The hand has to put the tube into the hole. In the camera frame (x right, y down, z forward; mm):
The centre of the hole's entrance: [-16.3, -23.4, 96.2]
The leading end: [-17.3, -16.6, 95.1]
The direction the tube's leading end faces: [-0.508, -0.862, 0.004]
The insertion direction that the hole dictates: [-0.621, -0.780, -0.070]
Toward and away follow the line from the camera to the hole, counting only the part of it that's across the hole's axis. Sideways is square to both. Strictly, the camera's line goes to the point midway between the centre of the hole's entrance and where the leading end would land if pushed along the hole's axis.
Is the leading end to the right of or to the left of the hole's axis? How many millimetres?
Left, 5.0 mm
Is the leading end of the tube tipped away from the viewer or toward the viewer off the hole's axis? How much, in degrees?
Away, 4 degrees
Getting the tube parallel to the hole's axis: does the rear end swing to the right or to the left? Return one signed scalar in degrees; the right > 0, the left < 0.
8
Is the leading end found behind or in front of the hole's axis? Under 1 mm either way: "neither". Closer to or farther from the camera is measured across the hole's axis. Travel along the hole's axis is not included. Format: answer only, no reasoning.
In front
